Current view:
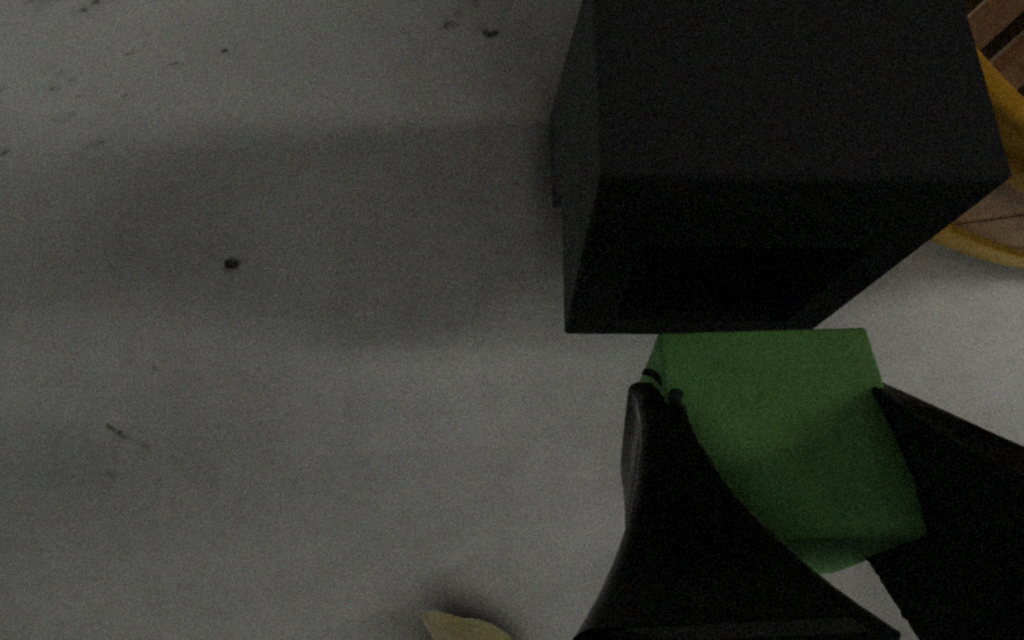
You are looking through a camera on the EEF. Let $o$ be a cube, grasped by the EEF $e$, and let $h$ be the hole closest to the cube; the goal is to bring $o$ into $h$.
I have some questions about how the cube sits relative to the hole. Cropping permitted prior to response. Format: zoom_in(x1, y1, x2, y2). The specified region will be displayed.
zoom_in(460, 120, 980, 640)
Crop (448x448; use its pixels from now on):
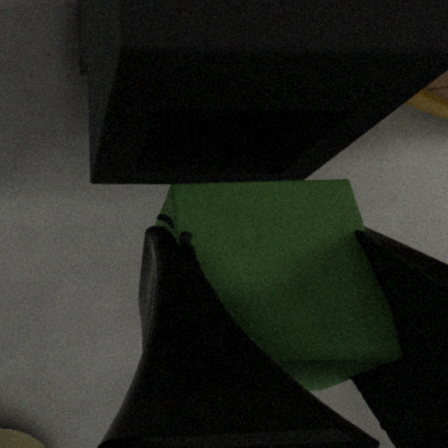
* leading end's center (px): [234, 216]
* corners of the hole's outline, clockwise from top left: [158, 108], [355, 109], [282, 173], [131, 172]
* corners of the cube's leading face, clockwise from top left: [169, 181], [351, 175], [285, 244], [141, 249]
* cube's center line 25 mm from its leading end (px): [261, 333]
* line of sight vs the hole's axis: 69°
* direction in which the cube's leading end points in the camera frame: [-0.04, -0.87, 0.49]
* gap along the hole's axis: 16.4 mm
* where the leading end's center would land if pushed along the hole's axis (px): [227, 146]
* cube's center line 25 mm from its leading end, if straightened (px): [247, 337]
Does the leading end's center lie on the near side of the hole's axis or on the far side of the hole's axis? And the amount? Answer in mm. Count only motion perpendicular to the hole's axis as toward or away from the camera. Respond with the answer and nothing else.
far side, 0.5 mm
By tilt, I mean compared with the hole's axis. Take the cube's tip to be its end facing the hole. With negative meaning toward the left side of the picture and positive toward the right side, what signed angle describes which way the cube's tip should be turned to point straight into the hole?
+6°
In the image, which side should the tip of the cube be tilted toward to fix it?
Right
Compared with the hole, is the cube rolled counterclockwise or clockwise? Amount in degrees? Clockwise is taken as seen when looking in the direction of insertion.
clockwise, 1°
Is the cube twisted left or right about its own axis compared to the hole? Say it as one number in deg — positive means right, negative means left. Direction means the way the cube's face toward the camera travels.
1
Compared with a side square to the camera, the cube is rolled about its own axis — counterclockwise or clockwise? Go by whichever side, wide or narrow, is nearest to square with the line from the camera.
clockwise
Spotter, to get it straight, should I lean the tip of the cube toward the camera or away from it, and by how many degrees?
Toward the camera, 9°
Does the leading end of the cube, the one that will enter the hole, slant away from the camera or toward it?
away
